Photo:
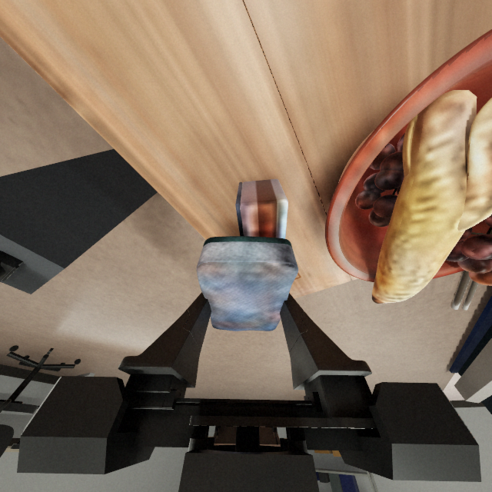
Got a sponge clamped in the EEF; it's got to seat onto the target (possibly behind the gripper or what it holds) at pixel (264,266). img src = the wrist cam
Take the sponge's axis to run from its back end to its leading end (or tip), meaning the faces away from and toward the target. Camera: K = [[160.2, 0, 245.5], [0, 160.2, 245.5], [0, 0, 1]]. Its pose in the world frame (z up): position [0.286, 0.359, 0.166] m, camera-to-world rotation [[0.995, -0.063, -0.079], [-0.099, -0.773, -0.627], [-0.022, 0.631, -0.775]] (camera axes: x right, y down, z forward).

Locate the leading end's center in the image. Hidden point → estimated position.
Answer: (246, 279)

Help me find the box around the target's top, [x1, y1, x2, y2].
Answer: [234, 199, 289, 304]

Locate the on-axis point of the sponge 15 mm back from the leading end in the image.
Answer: (245, 293)

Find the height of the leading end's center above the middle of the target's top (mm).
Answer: 14.6

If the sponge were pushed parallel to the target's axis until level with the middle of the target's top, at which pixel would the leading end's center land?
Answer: (246, 268)

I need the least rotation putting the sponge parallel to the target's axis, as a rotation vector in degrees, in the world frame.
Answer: [-3, 0, 0]

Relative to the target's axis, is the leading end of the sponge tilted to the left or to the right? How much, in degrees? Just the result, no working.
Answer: 0.2 degrees left

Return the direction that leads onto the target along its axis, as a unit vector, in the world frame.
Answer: [0.00, 0.00, -1.00]

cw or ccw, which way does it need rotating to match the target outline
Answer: ccw

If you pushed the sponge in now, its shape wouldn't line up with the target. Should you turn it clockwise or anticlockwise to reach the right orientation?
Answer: Turn it anticlockwise.

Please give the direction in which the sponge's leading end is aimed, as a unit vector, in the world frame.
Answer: [0.00, 0.05, -1.00]

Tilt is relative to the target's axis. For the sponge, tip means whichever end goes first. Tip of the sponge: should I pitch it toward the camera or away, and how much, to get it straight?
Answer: Away, 3.1°

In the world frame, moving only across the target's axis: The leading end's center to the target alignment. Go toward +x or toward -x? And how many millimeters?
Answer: 18.0 mm +x

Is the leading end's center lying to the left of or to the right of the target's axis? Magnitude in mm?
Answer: 18.0 mm left

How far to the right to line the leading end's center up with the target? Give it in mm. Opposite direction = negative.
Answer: 18.0
